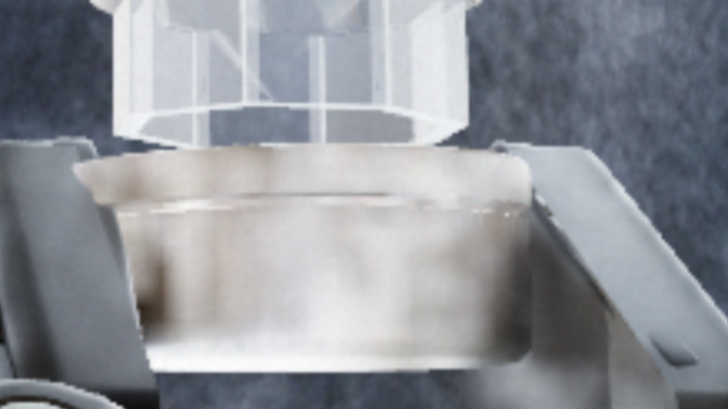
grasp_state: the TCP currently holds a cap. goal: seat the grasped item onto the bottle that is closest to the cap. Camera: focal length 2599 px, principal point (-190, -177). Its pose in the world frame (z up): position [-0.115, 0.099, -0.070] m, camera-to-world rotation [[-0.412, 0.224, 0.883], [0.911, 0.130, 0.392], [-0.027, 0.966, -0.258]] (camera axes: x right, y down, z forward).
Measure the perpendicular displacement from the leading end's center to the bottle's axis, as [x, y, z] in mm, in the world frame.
[5.9, 3.8, 0.0]
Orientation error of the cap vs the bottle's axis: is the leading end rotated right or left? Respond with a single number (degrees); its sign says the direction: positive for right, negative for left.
-1
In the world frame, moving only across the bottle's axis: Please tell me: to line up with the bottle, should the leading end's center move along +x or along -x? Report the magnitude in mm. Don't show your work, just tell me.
5.9 mm +x
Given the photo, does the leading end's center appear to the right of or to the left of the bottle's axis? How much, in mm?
0.3 mm right
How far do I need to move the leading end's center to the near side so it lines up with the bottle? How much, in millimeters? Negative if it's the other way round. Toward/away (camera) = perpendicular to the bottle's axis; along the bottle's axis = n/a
-7.0
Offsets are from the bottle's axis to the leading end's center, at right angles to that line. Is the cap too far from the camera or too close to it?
Too close to the camera, by 7.0 mm.
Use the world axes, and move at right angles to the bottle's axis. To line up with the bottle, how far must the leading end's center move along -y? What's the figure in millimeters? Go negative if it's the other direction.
-3.8
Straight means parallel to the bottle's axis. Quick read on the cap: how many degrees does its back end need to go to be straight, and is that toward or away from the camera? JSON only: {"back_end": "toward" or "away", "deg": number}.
{"back_end": "toward", "deg": 2}
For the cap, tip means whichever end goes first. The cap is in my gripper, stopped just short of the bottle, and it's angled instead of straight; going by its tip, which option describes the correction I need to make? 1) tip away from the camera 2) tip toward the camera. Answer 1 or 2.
1
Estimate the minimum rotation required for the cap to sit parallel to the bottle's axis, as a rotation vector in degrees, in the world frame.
[2, -1, 0]
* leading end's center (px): (292, 169)
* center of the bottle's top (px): (287, 129)
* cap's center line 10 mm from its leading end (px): (299, 333)
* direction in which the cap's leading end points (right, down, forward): [0.00, -0.97, 0.24]
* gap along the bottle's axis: 3.5 mm
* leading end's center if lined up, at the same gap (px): (288, 183)
